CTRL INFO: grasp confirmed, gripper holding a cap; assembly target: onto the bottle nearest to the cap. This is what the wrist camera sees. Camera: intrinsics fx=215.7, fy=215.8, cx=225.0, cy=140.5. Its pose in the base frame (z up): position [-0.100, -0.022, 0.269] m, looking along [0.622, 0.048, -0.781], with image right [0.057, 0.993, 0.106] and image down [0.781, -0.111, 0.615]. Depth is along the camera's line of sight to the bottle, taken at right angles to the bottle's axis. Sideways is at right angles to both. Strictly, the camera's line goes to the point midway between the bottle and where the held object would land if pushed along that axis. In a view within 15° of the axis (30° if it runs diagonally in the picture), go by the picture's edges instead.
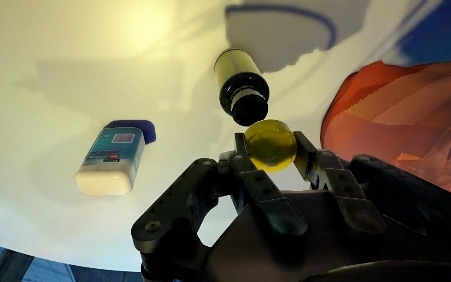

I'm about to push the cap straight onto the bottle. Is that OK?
Not yet. Tilt the cap's tail end 4.4° right, pivoting on its leading end. Shift the cap 4 mm left and 10 mm towards the camera. Then push it straight on.
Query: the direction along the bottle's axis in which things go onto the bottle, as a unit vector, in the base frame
[0.00, 0.00, -1.00]
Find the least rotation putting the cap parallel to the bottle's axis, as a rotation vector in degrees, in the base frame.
[-4, -1, 0]
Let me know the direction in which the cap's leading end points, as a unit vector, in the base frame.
[-0.02, 0.07, -1.00]
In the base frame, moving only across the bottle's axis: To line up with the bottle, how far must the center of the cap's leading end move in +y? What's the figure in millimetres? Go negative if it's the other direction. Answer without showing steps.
-7
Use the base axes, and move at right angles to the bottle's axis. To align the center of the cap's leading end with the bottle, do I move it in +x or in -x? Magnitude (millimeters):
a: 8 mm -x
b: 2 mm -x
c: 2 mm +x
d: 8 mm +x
a
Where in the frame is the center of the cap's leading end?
(266, 140)
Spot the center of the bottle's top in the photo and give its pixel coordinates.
(250, 111)
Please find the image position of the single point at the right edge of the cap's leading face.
(291, 131)
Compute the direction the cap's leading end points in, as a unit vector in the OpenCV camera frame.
[-0.03, -0.64, 0.77]
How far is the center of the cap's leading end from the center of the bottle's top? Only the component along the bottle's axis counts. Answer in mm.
33 mm
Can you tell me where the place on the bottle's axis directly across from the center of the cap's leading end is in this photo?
(258, 133)
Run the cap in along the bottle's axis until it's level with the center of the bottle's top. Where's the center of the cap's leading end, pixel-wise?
(257, 117)
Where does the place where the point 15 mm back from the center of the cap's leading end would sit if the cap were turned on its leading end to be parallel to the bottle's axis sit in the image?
(272, 152)
